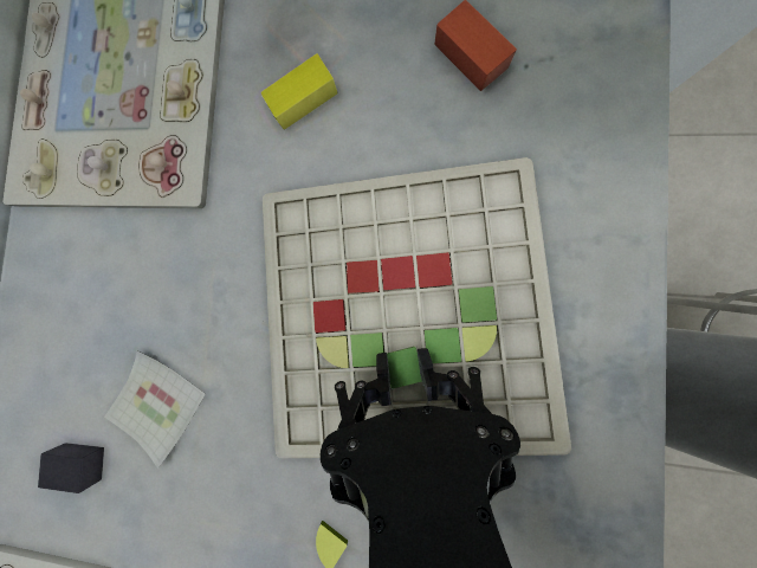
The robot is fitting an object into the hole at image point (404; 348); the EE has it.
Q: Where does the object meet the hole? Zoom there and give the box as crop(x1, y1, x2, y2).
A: crop(350, 290, 470, 410)
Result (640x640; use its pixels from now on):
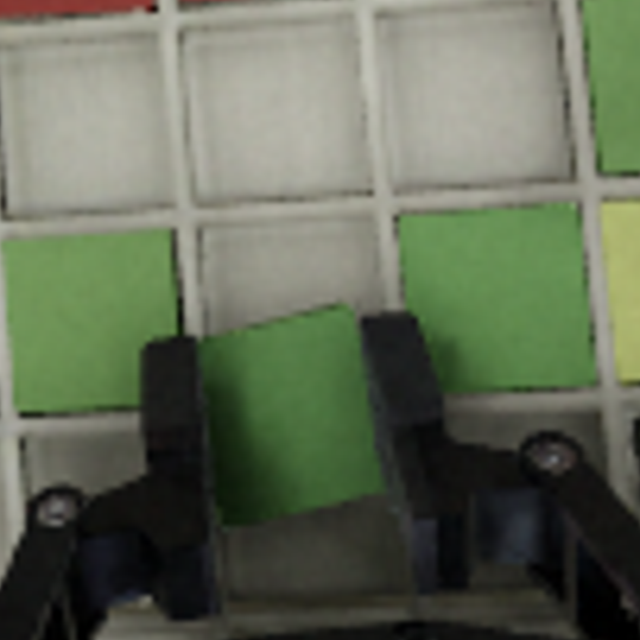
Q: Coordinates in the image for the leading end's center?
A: (285, 410)
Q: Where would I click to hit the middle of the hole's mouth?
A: (292, 312)
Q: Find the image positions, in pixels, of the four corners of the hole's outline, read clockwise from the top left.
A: (194, 227), (376, 214), (393, 400), (210, 409)
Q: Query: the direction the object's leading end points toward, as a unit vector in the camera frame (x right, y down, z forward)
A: [0.05, 0.10, 0.99]
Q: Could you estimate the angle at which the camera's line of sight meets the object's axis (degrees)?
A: 15
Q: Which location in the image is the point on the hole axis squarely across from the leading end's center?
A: (293, 317)
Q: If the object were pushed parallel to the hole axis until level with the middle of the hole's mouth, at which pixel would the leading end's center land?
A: (285, 403)
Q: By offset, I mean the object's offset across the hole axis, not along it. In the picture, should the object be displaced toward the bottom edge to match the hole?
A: No
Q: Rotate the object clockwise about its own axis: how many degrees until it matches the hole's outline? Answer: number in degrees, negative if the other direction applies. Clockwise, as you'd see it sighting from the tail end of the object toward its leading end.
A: 10
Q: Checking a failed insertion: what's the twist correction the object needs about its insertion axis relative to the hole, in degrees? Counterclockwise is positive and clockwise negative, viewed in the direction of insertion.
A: -10°
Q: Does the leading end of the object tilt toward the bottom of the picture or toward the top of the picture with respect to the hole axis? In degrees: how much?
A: Can't tell exactly from this view: somewhere between 18° up and 18° down. A closer look or another angle would help.
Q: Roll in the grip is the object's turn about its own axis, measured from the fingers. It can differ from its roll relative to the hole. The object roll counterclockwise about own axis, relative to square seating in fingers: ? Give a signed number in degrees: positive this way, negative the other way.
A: 8
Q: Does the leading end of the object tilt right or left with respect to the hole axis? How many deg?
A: Unclear from this view: probably between 20° left and 17° right. I'd look again from closer, or from another side.
